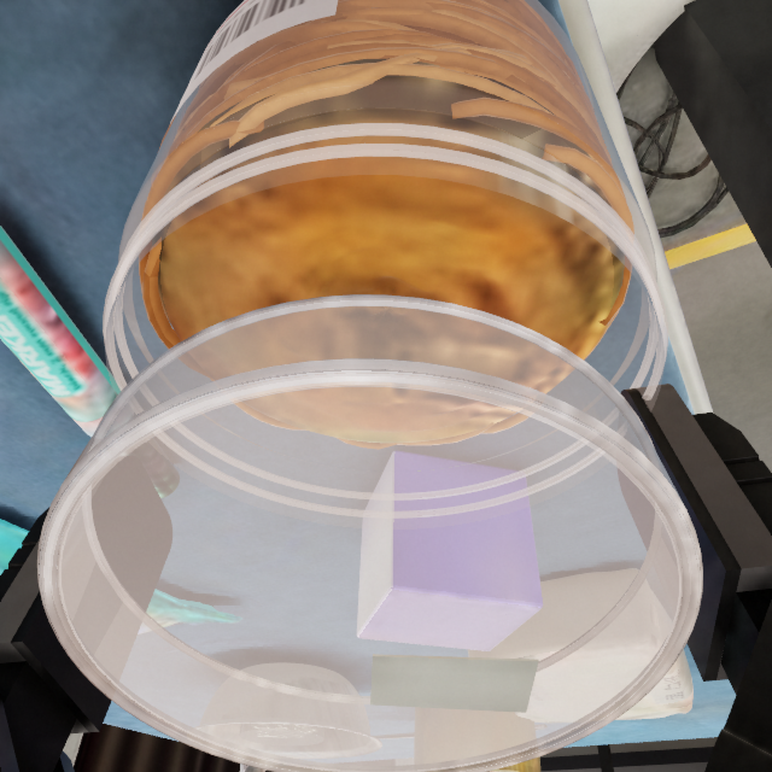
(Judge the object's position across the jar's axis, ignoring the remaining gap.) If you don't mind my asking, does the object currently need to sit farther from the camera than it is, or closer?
closer
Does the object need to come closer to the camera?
Yes.
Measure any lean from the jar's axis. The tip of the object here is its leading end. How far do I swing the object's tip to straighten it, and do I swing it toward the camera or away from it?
16.5°, toward the camera
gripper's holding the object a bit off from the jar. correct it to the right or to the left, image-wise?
to the right
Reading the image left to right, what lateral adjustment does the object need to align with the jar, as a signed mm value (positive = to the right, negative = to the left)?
+0.8 mm
